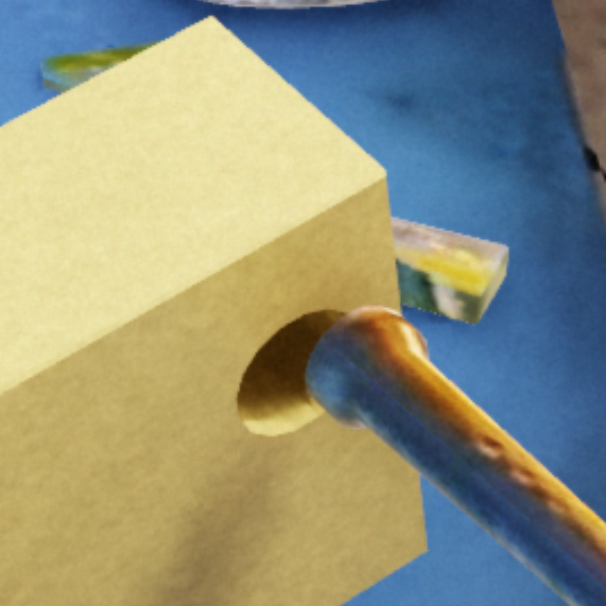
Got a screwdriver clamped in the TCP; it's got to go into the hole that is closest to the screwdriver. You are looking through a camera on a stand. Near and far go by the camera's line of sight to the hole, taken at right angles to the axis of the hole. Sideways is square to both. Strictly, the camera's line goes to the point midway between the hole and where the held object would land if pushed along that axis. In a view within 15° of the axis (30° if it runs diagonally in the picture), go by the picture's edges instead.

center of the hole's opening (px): (300, 372)
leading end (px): (348, 350)
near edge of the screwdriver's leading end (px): (321, 323)
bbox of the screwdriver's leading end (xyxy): [298, 299, 397, 400]
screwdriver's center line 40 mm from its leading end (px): (551, 531)
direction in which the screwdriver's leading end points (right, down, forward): [-0.63, -0.50, 0.59]
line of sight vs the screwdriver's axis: 52.1°
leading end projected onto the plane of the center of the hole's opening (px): (323, 326)
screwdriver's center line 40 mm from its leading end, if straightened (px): (549, 540)

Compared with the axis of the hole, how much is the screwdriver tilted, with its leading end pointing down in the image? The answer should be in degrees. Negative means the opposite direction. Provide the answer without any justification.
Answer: +1.3

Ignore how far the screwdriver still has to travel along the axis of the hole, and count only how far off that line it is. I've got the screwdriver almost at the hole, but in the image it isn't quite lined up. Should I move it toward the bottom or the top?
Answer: bottom

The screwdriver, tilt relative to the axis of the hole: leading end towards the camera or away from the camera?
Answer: away

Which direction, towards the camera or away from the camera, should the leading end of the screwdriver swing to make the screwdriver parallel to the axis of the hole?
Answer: towards
